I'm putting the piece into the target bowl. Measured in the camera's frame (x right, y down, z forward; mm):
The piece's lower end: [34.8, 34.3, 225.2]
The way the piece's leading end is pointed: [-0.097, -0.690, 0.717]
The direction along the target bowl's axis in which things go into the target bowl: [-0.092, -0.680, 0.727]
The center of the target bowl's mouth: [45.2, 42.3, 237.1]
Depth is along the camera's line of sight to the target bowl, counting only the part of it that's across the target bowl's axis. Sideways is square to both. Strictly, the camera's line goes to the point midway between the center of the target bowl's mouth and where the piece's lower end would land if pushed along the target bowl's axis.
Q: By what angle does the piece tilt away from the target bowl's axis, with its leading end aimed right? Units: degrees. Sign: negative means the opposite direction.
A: 0
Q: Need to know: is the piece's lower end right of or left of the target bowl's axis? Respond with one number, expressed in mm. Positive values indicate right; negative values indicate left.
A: -6
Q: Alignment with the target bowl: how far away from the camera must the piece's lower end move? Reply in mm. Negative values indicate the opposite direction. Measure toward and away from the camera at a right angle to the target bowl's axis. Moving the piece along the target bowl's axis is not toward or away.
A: 16
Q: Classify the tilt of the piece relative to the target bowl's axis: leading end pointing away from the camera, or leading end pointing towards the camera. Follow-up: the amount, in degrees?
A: 1 deg towards
